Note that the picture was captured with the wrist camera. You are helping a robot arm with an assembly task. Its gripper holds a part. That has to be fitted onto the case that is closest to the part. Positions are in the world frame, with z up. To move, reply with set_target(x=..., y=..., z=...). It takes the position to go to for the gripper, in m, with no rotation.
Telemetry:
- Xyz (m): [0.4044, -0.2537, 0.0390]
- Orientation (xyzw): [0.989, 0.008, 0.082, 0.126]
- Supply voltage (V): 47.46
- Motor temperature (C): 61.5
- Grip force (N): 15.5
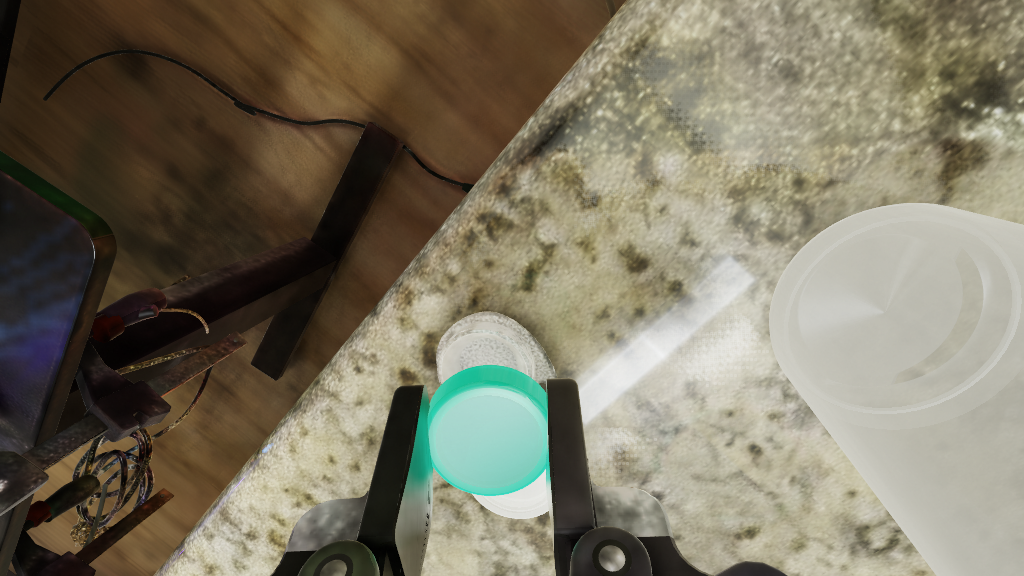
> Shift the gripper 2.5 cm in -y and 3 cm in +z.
set_target(x=0.4044, y=-0.2787, z=0.0690)
